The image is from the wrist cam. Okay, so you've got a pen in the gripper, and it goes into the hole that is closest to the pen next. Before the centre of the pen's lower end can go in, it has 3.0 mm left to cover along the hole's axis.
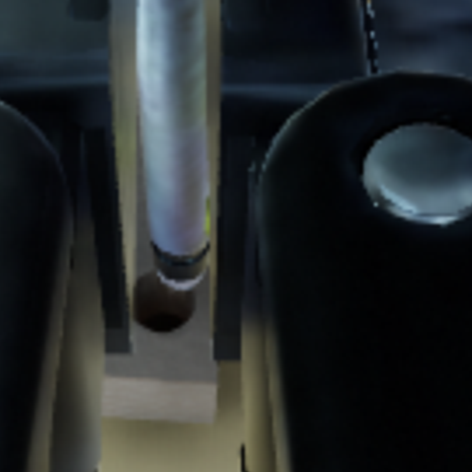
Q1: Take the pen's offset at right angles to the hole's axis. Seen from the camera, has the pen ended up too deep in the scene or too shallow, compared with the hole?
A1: Too deep
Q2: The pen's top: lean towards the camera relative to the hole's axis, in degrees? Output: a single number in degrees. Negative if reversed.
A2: 1
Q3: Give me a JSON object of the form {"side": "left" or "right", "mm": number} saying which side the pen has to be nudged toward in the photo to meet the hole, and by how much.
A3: {"side": "left", "mm": 2.8}
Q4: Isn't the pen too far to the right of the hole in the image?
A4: Yes
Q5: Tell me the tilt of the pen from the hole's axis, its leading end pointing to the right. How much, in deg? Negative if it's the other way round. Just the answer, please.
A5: 0
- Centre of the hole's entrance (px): (161, 300)
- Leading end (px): (181, 267)
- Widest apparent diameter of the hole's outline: 67 px
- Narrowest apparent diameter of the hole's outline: 63 px
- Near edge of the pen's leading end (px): (182, 290)
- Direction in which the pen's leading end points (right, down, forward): [-0.04, 0.54, 0.84]
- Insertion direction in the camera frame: [-0.04, 0.55, 0.83]
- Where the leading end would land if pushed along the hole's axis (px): (181, 274)
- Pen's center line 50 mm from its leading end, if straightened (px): (180, 105)
